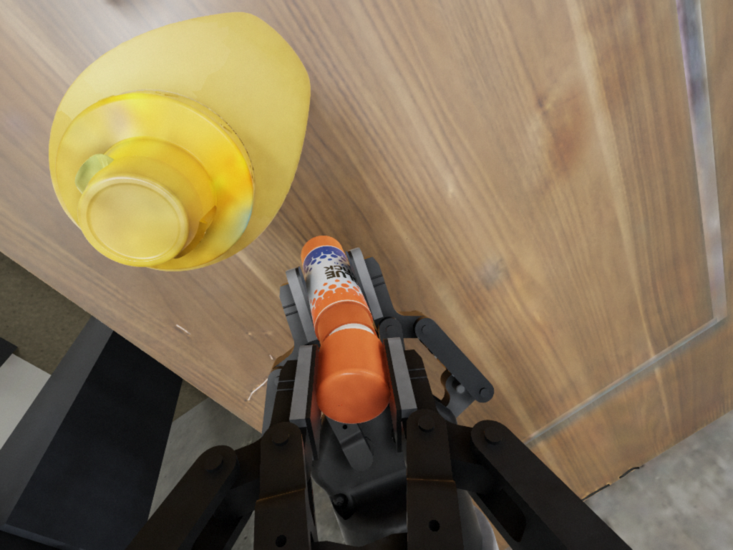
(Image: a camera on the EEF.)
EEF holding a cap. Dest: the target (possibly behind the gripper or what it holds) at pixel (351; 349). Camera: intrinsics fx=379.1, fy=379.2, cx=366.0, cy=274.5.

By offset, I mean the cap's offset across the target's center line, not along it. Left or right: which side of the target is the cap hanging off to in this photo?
left

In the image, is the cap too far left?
Yes

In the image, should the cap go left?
No

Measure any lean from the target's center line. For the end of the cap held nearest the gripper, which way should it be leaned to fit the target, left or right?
right

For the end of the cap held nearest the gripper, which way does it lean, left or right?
left

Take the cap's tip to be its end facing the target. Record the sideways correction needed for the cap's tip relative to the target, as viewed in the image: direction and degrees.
Left, 10°
